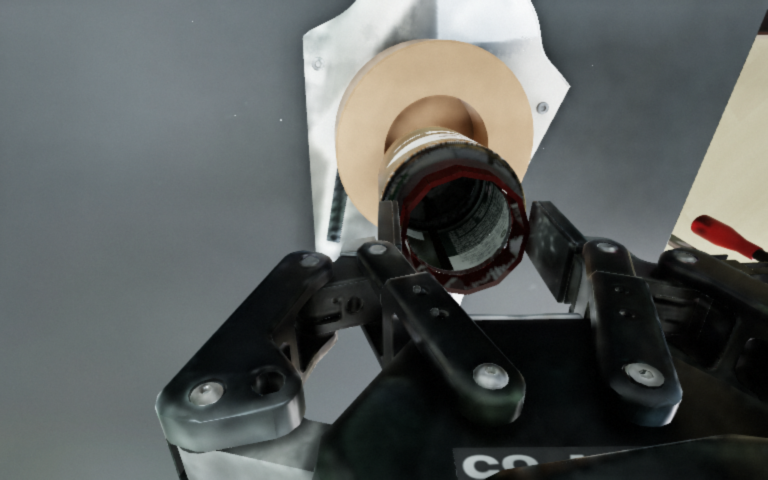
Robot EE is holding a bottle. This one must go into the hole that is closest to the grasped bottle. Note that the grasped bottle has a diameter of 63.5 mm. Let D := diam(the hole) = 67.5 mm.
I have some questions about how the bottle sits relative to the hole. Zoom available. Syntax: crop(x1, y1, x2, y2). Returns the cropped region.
crop(310, 20, 600, 310)
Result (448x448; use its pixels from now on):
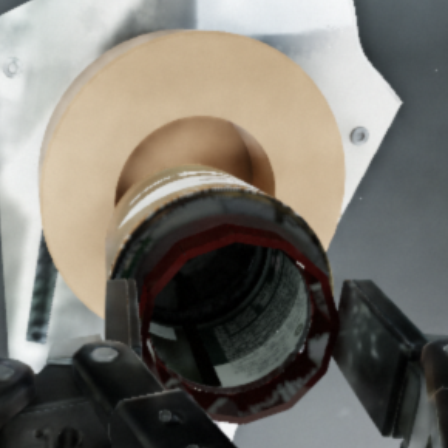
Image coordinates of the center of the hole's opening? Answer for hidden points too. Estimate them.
[195, 201]
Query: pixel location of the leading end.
[184, 244]
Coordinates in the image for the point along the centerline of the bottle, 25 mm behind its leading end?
[192, 257]
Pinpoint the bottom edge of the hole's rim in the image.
[191, 278]
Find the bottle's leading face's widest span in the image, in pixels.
153
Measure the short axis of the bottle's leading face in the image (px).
147
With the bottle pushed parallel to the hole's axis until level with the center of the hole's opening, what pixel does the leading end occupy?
[176, 233]
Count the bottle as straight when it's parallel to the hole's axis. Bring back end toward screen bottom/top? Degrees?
Toward screen bottom, 6.5°
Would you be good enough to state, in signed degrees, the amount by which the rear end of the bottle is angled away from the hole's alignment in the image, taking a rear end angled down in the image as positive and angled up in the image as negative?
-6.5°
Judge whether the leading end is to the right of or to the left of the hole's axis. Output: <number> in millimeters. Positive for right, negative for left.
-7.6
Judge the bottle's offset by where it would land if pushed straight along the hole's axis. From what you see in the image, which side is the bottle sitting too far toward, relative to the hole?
The left
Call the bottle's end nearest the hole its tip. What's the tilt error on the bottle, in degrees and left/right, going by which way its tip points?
5.8° right
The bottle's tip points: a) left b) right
b
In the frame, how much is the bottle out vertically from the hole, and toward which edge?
13.4 mm, toward the bottom edge
